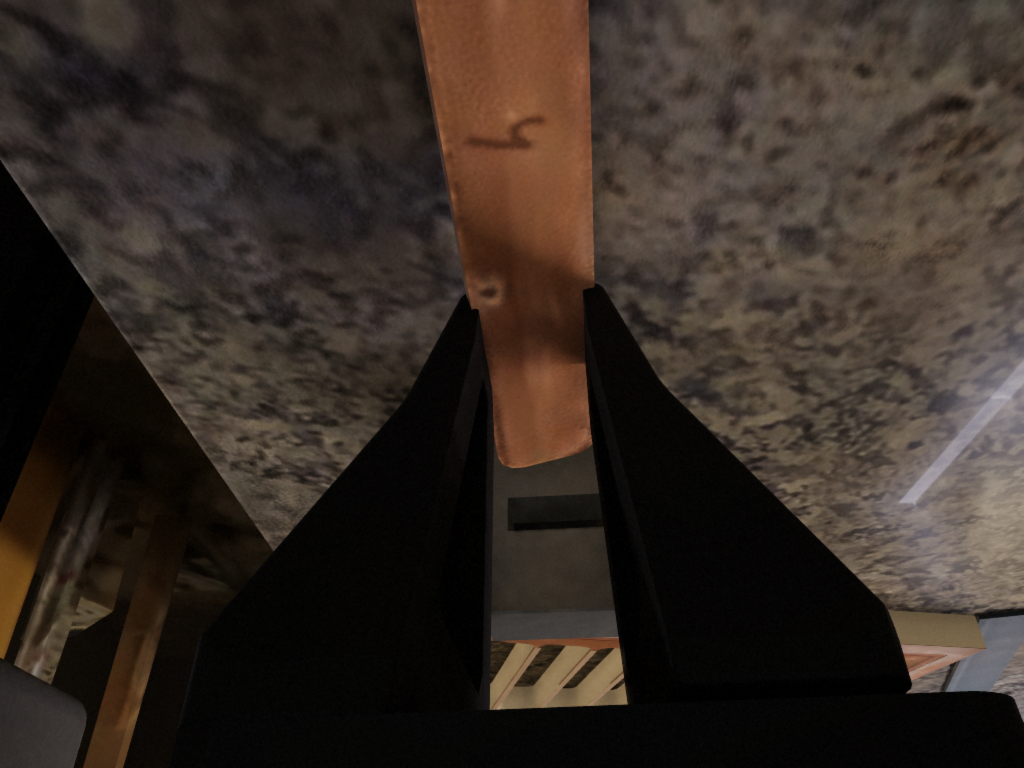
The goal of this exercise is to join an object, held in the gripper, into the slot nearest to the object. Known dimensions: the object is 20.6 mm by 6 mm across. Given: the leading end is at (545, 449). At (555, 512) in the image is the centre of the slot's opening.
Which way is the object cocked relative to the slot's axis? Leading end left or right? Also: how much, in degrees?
1 degree left
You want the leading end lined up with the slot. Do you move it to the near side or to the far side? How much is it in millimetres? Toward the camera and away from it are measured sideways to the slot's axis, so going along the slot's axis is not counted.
0.4 mm to the far side
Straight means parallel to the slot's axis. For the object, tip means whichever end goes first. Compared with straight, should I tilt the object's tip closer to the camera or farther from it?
Farther from the camera.
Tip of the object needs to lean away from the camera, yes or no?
Yes
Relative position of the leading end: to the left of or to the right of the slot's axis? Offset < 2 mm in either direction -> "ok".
ok
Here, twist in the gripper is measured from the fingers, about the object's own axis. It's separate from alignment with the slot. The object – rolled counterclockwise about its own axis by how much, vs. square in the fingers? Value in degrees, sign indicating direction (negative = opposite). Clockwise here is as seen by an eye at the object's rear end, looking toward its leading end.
13
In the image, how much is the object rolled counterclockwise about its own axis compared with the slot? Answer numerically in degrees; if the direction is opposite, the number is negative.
14
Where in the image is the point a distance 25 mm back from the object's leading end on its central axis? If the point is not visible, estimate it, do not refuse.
(537, 366)
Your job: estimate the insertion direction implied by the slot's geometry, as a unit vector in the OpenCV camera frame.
[0.10, 0.57, 0.81]
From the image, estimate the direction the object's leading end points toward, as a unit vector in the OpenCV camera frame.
[0.10, 0.67, 0.73]
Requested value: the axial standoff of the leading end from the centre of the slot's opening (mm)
30.7
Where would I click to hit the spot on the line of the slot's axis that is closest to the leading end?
(547, 447)
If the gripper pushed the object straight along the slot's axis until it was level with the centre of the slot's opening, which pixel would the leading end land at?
(554, 513)
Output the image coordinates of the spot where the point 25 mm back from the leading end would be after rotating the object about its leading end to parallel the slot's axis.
(536, 380)
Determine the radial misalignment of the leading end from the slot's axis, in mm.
0.6
